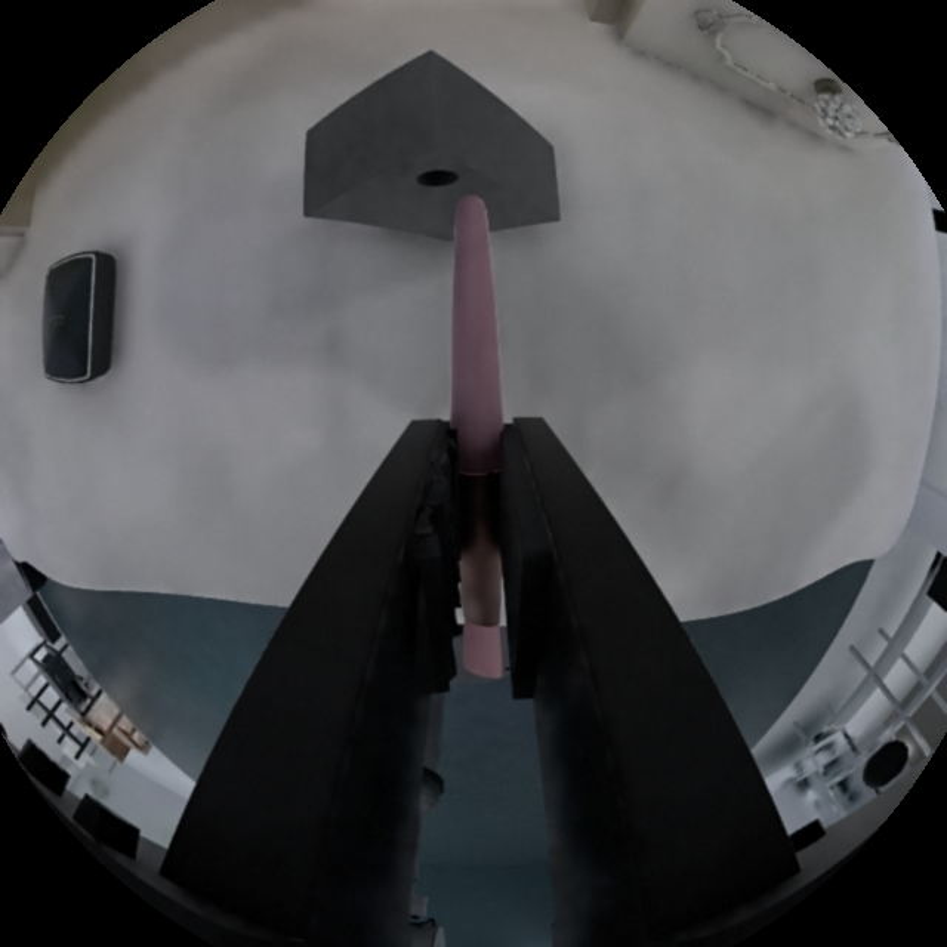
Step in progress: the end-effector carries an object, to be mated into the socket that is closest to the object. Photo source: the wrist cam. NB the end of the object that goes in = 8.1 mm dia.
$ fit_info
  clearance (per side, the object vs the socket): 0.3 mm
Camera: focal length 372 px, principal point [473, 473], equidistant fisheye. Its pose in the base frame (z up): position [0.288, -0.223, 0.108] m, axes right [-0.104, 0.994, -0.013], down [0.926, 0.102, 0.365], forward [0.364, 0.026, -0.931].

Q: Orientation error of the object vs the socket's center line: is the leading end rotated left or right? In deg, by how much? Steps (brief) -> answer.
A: Leading end at [470, 197]
50 mm back along its center line: [477, 446]
If it were straight, that would be at [483, 445]
The difference has a component of 5.6 px left
At about 4.96 px/mm, that's 5.6 / 4.96 = 1.1 mm
Its rear end leans asin(1.1 / 50) = 1° that way, so its leading end points right
=> 1° right
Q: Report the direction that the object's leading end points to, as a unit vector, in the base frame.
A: [-0.99, -0.13, -0.01]
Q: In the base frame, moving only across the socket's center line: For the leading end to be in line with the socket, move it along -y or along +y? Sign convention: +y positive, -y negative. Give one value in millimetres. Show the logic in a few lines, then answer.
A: Move right ≈ -6.3 mm, along [-0.15, 0.99, -0.05]
Move farther from the camera ≈ 4.3 mm, along [0.01, -0.04, -1.00]
y: -6.3 × 0.99 + 4.3 × -0.04 = -6.4 mm
=> -6.4
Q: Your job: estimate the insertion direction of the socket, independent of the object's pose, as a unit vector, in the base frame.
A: [-0.99, -0.15, 0.00]
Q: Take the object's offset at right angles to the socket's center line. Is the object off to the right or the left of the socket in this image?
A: The right
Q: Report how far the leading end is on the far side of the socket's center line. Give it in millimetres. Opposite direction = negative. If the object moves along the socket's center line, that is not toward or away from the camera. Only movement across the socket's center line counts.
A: -4.3
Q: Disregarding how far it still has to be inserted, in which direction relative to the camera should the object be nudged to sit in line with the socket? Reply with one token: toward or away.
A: away
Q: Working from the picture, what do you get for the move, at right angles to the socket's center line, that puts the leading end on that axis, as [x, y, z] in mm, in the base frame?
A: [1.0, -6.4, -4.0]
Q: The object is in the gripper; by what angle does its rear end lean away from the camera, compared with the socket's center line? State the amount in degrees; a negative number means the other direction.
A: -1
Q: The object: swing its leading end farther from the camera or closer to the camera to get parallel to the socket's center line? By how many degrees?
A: 1° closer
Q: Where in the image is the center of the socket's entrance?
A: [437, 178]
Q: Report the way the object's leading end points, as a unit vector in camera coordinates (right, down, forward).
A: [-0.03, -0.93, -0.35]
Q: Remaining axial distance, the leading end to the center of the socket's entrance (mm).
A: 6.6 mm
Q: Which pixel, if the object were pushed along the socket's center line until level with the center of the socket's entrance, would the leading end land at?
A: [469, 168]
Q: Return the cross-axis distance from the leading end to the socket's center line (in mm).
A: 7.6
